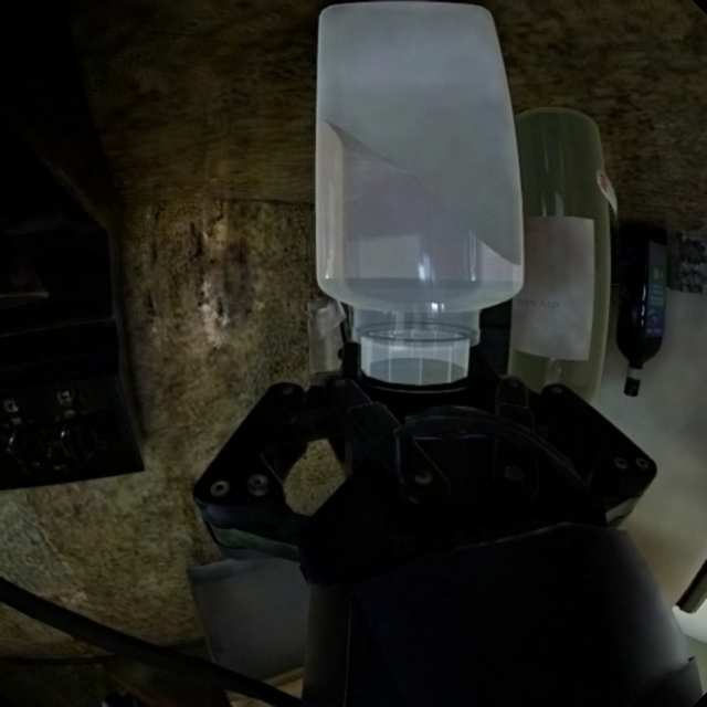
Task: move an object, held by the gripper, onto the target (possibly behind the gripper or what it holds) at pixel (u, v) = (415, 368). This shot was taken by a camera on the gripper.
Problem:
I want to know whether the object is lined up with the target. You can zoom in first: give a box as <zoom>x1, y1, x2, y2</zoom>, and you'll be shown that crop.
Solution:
<zoom>300, 300, 480, 480</zoom>
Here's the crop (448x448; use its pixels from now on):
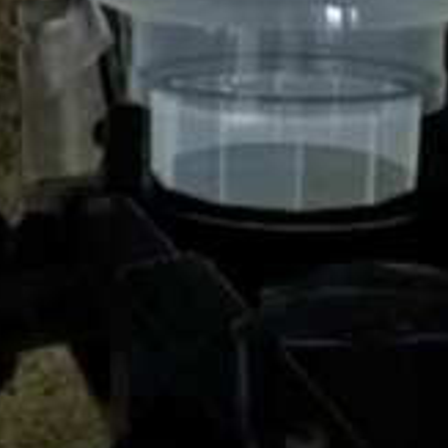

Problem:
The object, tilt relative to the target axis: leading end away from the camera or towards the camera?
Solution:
Away

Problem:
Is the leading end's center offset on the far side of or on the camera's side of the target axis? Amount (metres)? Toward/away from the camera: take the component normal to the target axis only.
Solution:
Far side, 0.0004 m

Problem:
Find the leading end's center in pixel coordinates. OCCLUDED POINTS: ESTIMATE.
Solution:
(289, 193)

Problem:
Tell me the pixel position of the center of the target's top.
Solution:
(285, 170)

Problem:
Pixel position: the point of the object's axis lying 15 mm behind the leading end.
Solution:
(285, 271)

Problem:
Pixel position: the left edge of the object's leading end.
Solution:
(141, 187)

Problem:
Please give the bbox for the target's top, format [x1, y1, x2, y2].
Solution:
[153, 140, 418, 211]

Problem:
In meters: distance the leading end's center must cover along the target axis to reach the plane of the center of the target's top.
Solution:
0.0044 m

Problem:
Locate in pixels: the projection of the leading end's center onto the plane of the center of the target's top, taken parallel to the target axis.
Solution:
(290, 169)

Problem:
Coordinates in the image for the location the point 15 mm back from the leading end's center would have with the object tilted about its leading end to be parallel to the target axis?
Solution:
(286, 269)

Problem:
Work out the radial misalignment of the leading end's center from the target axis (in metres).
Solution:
0.0008 m
